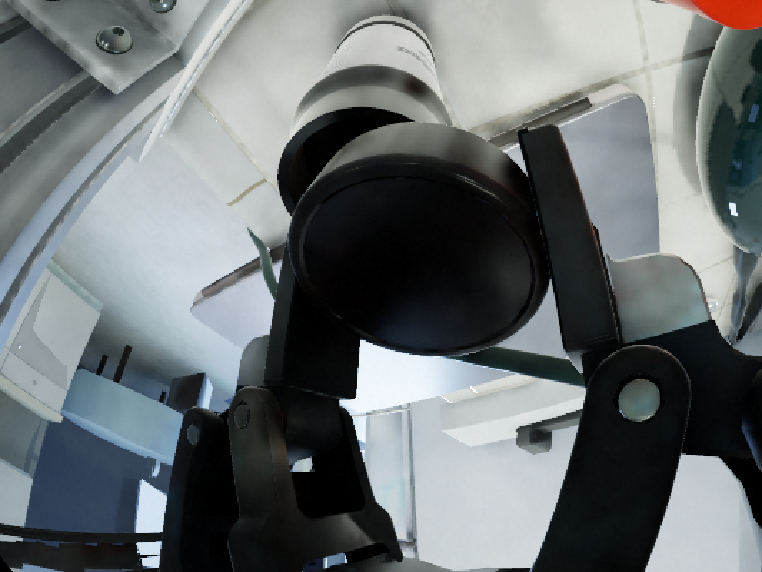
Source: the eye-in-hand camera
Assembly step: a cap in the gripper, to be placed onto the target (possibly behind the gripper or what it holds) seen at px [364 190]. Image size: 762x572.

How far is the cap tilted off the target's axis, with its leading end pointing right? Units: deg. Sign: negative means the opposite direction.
+11.3
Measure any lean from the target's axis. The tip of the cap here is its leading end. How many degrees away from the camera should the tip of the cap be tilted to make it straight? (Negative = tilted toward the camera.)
-4.3°
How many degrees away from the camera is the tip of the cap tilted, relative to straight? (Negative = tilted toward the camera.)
4.3°
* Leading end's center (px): [424, 232]
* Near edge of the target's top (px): [364, 106]
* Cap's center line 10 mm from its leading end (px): [416, 267]
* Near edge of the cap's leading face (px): [439, 122]
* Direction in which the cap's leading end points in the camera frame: [0.15, -0.62, 0.77]
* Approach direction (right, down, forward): [-0.04, -0.69, 0.72]
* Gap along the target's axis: 13.9 mm
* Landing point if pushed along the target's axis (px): [422, 189]
